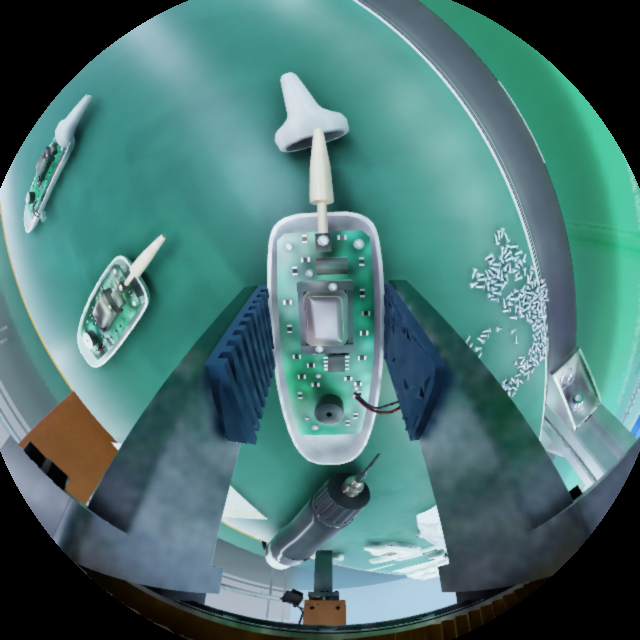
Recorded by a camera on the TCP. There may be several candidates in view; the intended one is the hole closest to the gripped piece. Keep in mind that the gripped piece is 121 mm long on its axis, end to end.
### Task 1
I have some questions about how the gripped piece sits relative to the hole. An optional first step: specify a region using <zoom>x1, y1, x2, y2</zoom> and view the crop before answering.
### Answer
<zoom>190, 50, 370, 230</zoom>
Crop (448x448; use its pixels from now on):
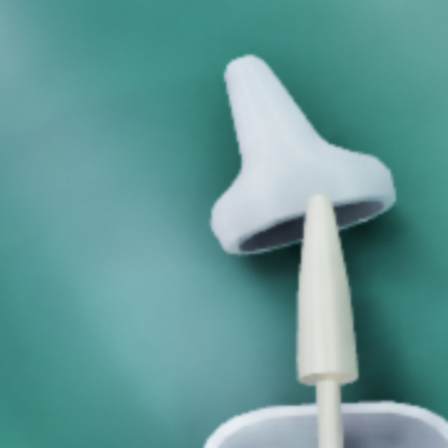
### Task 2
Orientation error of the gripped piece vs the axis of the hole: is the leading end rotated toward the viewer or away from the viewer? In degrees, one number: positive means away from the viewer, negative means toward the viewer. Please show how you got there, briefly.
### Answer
If it were straight, the gripped piece would be seen about 66° from end-on
It's seen about 58° from end-on
Its rear end leans 66 - 58 = 8° toward the viewer, so its leading end points away from the viewer
Answer: 8
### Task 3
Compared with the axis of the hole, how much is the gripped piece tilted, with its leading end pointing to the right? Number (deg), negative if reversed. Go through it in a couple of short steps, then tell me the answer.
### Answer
Leading end at (319, 200)
30 mm back along its center line: (329, 424)
If it were straight, that would be at (399, 417)
The difference has a component of 67.1 px to the left
At about 8.59 px/mm, that's 67.1 / 8.59 = 7.8 mm
Its rear end leans asin(7.8 / 30) = 15° that way, so its leading end points to the right
Answer: 15
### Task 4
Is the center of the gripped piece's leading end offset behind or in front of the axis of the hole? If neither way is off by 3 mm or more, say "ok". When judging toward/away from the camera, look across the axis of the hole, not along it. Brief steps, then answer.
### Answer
Leading end at (319, 200), hole at (311, 224)
Gap along the axis ≈ 2.5 mm
Pushed straight in, it lands at (312, 184)
Its miss has a component of 37.7 px toward the viewer
Scale that way ≈ 2.78 px/mm
Offset = 37.7 / 2.78 = 13.6 mm
Answer: in front
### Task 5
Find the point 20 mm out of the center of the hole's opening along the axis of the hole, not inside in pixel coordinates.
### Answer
(357, 344)
